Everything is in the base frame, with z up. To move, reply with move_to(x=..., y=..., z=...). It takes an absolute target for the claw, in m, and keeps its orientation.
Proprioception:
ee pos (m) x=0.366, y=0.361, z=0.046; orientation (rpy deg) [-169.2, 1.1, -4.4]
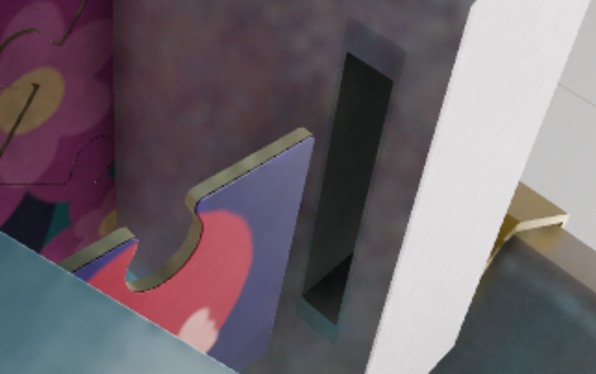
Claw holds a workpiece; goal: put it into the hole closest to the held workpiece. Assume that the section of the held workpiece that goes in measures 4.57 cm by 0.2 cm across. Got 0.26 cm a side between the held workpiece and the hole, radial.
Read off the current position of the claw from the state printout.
x=0.366, y=0.361, z=0.046
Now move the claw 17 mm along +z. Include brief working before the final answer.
Now at x=0.366, y=0.361, z=0.046
Move by x=0.000, y=0.000, z=0.017
x: 0.366 + 0.000 = 0.366
y: 0.361 + 0.000 = 0.361
z: 0.046 + 0.017 = 0.063
Answer: move_to(x=0.366, y=0.361, z=0.063)
